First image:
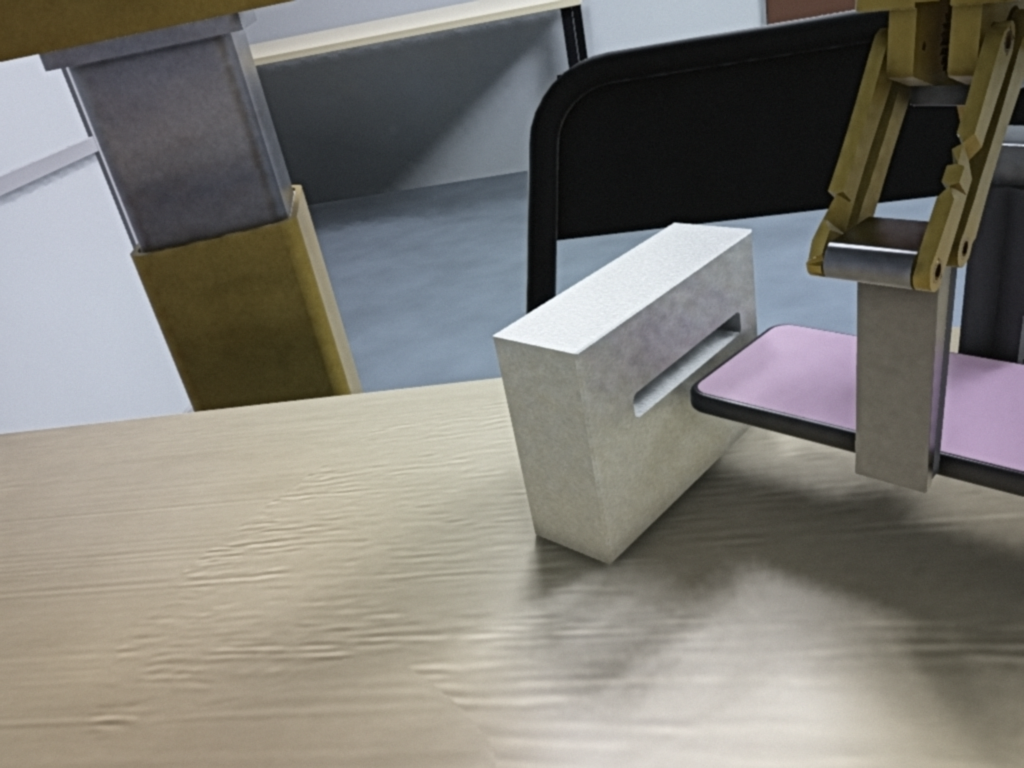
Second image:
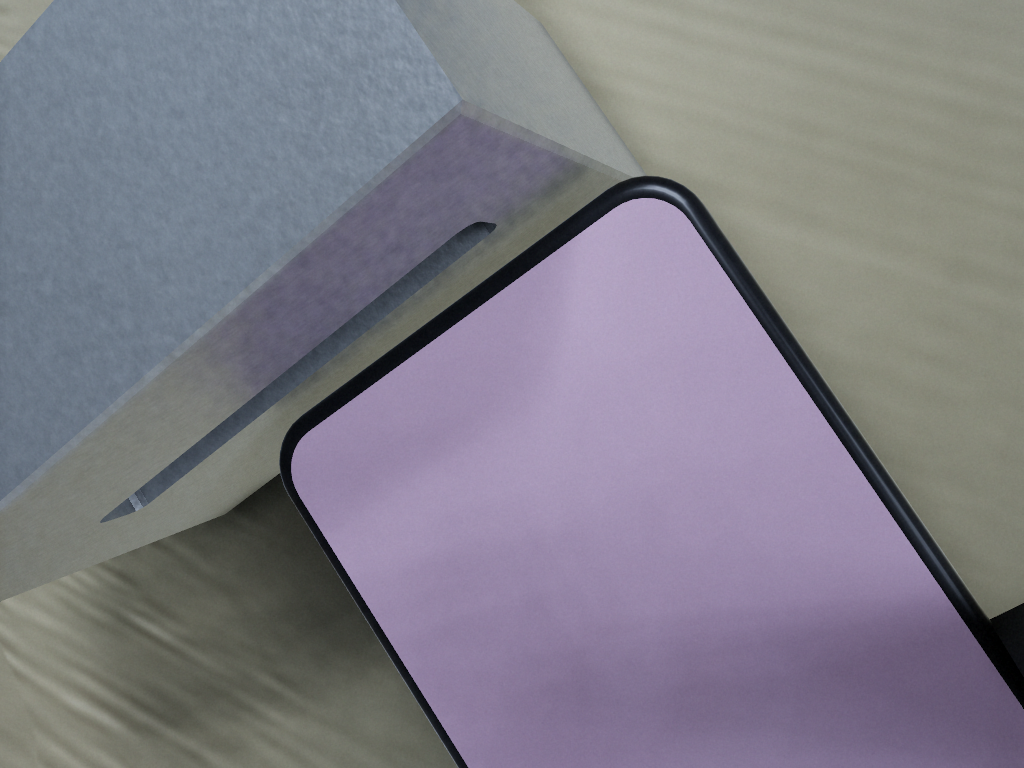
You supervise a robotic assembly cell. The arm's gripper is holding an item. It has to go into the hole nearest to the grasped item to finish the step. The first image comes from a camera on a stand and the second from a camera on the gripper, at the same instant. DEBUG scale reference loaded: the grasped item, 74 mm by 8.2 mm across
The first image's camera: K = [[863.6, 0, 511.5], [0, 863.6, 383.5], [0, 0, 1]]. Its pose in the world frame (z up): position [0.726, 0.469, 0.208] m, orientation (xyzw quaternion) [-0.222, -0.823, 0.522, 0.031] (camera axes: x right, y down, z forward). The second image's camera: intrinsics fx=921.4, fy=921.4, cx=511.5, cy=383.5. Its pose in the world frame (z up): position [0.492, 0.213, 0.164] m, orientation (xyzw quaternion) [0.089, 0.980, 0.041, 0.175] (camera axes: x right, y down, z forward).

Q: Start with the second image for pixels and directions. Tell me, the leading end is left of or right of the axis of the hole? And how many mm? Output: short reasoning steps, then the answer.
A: Leading end at (450, 308), hole at (284, 385)
Gap along the axis ≈ 3.5 mm
Pushed straight in, it lands at (437, 288)
Its miss has a component of 181.0 px right
Scale that way ≈ 7.07 px/mm
Offset = 181.0 / 7.07 = 25.6 mm
Answer: 25.6 mm right
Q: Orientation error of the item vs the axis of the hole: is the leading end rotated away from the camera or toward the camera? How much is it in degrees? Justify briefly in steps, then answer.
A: If it were straight, the item would be seen about 78° from end-on
It's seen about 79° from end-on
Its back end leans 79 - 78 = 1° away from the camera, so its leading end points toward the camera
Answer: 1 deg toward
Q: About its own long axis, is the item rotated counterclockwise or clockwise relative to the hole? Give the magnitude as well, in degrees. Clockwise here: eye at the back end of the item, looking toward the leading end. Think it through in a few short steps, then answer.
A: Across its leading end, its midline runs from (286, 430) to (640, 168)
Matched to the hole, that would run from (292, 428) to (638, 166)
So it's rolled about 3° clockwise
Answer: 3 deg clockwise
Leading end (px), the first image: (731, 362)
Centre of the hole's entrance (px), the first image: (691, 361)
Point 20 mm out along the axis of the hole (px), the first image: (738, 371)
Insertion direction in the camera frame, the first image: [-0.73, -0.19, 0.66]
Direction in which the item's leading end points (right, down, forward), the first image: [-0.73, -0.21, 0.66]
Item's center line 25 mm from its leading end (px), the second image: (546, 455)
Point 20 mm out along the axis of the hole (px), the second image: (359, 504)
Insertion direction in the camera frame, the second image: [-0.55, -0.83, 0.10]
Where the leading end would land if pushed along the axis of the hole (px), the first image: (723, 360)
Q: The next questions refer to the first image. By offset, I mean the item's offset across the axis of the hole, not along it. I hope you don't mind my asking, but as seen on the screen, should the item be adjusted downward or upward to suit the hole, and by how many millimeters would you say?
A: Downward, 2.8 mm
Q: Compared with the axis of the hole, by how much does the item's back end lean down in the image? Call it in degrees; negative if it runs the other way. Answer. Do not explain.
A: +1
